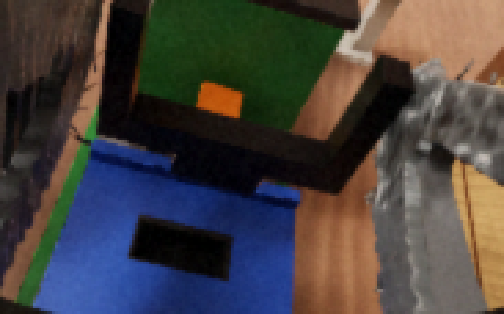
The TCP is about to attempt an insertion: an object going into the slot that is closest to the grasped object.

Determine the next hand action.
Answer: Shift the object 11.8 mm toward the viewer. Then push it straight in.
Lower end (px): (212, 175)
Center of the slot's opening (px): (182, 246)
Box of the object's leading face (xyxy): [168, 153, 253, 198]
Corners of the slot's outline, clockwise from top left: (142, 218), (228, 239), (224, 276), (133, 254)
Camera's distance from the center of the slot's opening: 12.7 cm
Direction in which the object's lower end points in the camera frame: [-0.24, 0.64, 0.72]
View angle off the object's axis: 37°
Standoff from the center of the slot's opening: 14.6 mm
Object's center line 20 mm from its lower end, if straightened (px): (235, 120)
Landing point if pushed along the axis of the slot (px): (198, 207)
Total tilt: 1°
